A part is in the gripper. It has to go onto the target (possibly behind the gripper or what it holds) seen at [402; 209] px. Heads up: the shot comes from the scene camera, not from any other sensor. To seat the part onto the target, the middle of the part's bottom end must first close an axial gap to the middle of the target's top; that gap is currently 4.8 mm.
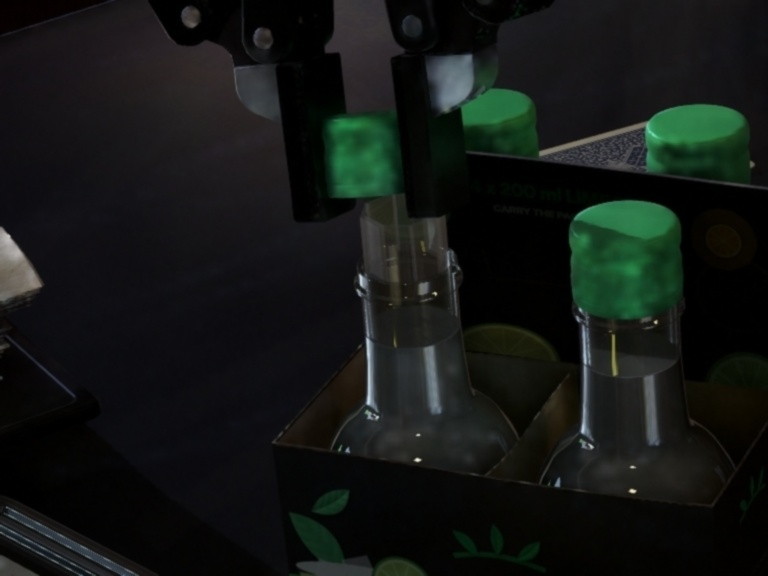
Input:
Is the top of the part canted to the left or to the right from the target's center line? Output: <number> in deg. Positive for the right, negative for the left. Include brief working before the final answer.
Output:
Leading end at [381, 191]
10 mm back along its center line: [377, 149]
If it were straight, that would be at [377, 152]
The difference has a component of 0.2 px to the left
At about 4.29 px/mm, that's 0.2 / 4.29 = 0.0 mm
Its top leans asin(0.0 / 10) = 0° that way
=> 0

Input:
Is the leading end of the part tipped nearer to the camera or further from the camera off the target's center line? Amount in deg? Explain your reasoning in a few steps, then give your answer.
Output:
If it were straight, the part would be seen about 66° from end-on
It's seen about 86° from end-on
Its top leans 86 - 66 = 20° further from the camera, so its leading end points nearer to the camera
=> Nearer, 20°
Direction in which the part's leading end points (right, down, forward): [0.09, 0.99, 0.11]
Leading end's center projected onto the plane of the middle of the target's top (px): [383, 210]
